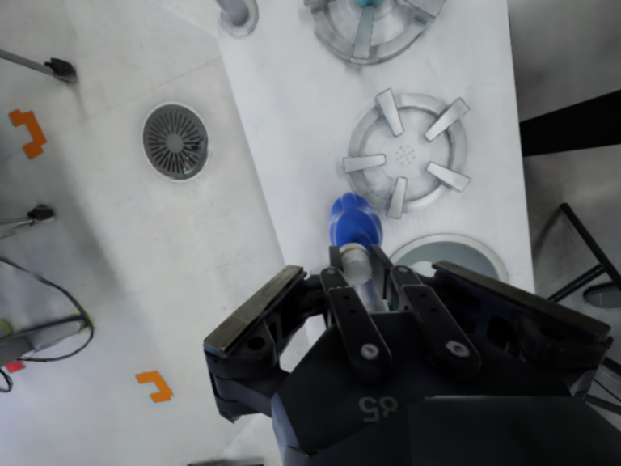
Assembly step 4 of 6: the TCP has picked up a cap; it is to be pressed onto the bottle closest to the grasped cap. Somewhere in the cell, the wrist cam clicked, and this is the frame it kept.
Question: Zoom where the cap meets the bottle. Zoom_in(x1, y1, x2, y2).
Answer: zoom_in(300, 210, 400, 310)
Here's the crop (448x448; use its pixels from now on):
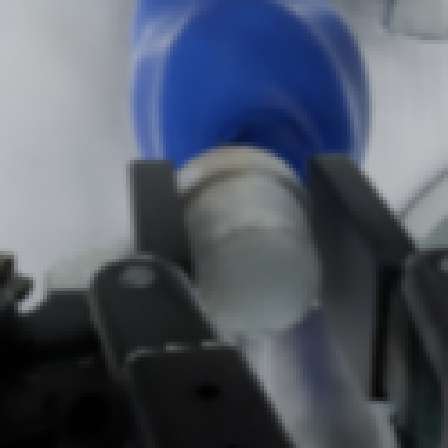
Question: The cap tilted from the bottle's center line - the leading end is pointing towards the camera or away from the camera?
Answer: Towards
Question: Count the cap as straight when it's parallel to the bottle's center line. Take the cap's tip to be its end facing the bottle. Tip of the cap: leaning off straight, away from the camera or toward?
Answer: Toward
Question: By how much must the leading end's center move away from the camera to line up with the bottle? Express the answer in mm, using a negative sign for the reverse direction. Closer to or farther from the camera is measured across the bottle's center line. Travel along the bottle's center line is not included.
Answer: -1
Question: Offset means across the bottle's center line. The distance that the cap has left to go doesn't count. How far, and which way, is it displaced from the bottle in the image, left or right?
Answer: 7 mm left
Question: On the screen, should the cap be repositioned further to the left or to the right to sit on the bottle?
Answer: It should be repositioned further to the right.
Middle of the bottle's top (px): (266, 167)
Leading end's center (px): (232, 213)
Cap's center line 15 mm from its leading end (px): (247, 254)
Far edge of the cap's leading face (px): (247, 278)
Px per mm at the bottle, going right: 5.5
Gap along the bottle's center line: 19 mm
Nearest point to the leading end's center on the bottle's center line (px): (275, 200)
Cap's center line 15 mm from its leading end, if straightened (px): (237, 245)
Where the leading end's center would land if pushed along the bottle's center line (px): (227, 179)
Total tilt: 8°
